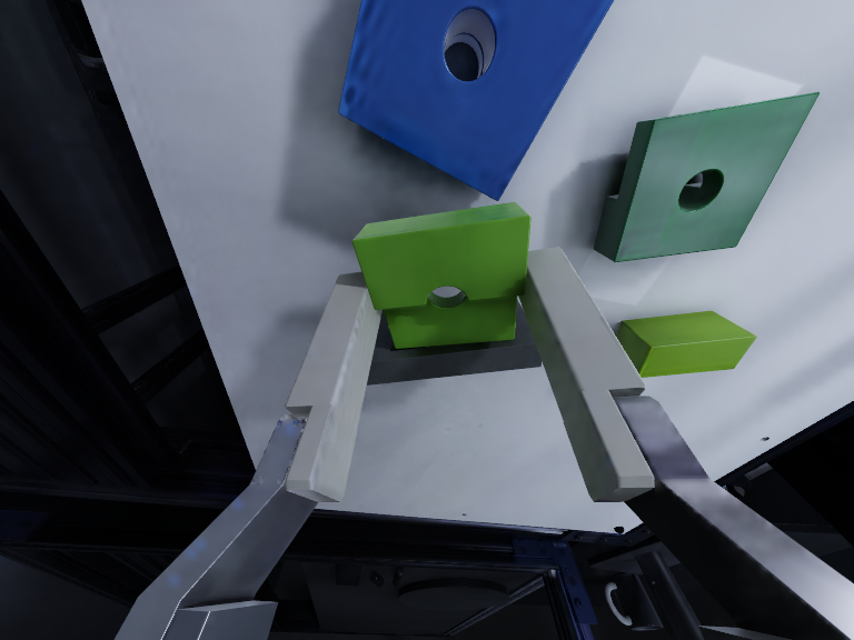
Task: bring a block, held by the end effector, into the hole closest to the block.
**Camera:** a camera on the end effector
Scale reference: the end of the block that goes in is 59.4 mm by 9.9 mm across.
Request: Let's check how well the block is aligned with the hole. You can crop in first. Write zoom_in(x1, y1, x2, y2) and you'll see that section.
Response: zoom_in(340, 170, 560, 390)
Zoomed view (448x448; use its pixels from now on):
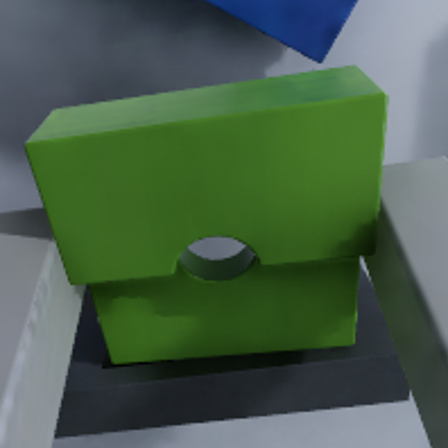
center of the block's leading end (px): (229, 342)
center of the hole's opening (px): (217, 342)
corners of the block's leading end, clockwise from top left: (117, 339), (346, 319), (355, 345), (111, 364)
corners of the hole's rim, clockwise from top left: (106, 343), (331, 316), (341, 340), (101, 369)
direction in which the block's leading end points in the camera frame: [0.15, 0.80, 0.58]
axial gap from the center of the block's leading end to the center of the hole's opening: 1.4 mm
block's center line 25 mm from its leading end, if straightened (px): (218, 255)
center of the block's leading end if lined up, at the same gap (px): (217, 338)
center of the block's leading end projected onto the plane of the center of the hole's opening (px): (229, 346)
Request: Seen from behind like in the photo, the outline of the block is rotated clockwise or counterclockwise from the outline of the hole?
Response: clockwise
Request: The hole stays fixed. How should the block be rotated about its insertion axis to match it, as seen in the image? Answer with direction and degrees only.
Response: counterclockwise 3 degrees
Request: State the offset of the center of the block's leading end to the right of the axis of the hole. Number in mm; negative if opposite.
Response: +2.9
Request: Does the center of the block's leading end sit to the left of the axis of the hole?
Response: no
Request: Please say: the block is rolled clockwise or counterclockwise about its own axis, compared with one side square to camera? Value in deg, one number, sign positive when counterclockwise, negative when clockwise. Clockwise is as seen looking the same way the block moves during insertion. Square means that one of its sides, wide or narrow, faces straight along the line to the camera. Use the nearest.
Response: -3
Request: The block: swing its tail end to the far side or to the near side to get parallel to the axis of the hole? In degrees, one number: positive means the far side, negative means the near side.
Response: +2
